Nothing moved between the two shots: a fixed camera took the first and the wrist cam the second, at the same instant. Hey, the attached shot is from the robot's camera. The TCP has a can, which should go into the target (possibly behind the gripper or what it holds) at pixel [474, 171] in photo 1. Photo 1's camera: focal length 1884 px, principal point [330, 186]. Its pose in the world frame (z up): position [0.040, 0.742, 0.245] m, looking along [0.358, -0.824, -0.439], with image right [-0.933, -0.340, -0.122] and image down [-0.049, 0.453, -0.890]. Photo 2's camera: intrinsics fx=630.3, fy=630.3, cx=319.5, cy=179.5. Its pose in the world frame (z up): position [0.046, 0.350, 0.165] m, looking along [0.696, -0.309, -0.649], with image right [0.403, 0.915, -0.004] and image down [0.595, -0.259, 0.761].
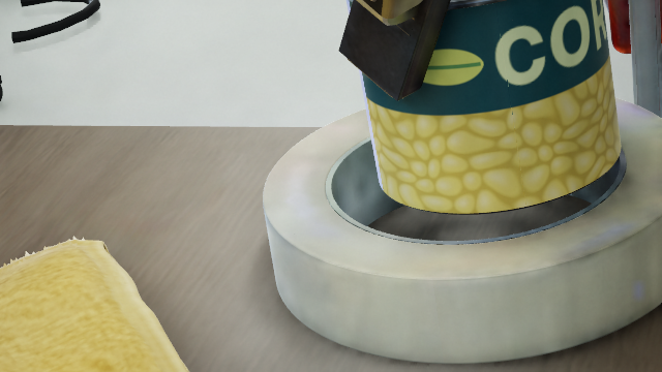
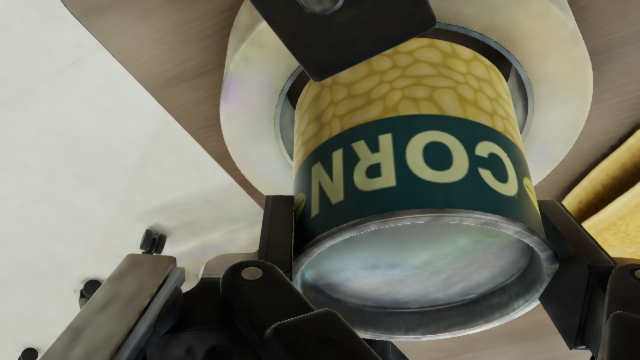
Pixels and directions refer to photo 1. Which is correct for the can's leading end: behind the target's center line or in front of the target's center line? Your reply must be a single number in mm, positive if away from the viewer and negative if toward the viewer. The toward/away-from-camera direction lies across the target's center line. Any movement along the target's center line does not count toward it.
-4.3
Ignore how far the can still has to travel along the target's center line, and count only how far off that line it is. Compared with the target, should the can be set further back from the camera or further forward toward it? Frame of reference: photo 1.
Further back
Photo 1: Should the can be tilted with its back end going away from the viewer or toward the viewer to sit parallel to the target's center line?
Toward
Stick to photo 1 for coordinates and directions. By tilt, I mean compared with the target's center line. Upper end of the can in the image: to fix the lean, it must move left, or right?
right
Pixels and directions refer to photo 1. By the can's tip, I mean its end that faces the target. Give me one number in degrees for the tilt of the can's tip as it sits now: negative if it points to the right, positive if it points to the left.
-3°
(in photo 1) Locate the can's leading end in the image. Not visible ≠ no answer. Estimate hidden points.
[499, 162]
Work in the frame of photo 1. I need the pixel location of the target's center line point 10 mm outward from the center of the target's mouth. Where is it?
[470, 137]
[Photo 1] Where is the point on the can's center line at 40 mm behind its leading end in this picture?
[477, 18]
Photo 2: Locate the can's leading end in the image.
[401, 118]
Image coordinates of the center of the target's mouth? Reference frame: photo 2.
[401, 127]
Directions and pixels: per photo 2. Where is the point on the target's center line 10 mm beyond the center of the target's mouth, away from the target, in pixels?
[404, 151]
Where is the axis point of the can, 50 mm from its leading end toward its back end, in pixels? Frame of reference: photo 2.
[416, 267]
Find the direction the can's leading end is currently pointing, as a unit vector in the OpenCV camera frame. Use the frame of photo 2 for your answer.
[0.00, -0.80, 0.59]
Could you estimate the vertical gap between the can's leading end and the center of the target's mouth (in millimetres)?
4.1 mm
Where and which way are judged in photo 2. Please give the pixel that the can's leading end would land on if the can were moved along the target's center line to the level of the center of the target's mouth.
[400, 109]
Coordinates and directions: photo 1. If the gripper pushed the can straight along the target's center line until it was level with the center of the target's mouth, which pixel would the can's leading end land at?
[500, 176]
